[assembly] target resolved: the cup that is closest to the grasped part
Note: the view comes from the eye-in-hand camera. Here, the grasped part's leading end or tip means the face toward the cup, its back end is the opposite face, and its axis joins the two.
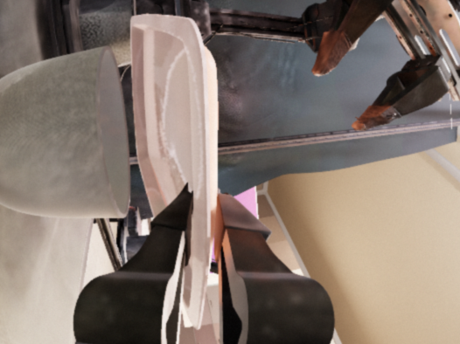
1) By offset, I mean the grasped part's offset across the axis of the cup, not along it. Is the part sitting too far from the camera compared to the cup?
No

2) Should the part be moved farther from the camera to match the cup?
Yes

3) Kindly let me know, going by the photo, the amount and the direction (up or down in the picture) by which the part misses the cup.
Down, 2.2 mm

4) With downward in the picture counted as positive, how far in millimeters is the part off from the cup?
+2.2 mm

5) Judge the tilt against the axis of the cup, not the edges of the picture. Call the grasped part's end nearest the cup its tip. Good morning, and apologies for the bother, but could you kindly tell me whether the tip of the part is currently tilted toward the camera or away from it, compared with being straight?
Toward

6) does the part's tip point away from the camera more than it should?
no
